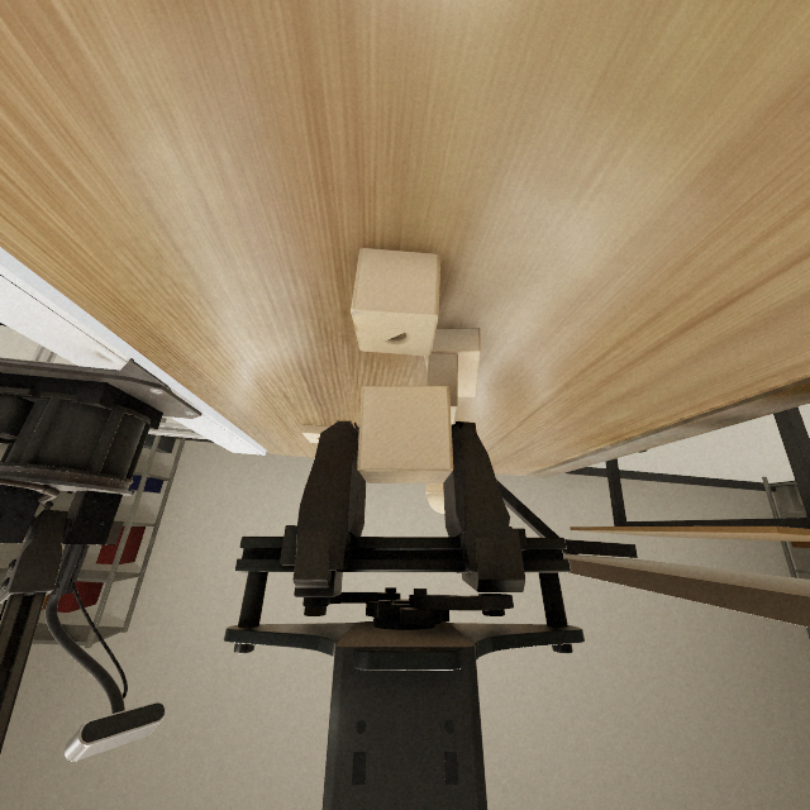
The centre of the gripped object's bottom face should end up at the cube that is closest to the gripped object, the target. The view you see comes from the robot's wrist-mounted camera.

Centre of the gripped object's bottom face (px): (405, 400)
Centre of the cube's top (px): (394, 336)
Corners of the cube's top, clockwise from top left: (349, 311), (439, 317), (431, 357), (358, 352)
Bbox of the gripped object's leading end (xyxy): [361, 384, 450, 413]
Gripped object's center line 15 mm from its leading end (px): (405, 438)
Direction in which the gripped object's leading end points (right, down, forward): [0.00, -0.94, 0.35]
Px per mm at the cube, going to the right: 2.5
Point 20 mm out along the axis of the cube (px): (390, 383)
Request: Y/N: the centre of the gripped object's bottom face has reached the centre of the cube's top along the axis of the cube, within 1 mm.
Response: No
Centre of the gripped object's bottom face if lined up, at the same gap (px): (389, 392)
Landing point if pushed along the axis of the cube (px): (409, 347)
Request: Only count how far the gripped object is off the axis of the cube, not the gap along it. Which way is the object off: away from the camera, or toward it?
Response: away
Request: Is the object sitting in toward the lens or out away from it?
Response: out
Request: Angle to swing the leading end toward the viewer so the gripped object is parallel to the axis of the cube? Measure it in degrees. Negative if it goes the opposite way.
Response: 0.6
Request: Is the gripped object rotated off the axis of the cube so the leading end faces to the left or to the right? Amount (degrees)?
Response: 4.0° left
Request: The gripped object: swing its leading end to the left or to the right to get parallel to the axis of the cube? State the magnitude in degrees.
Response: 4.0° right
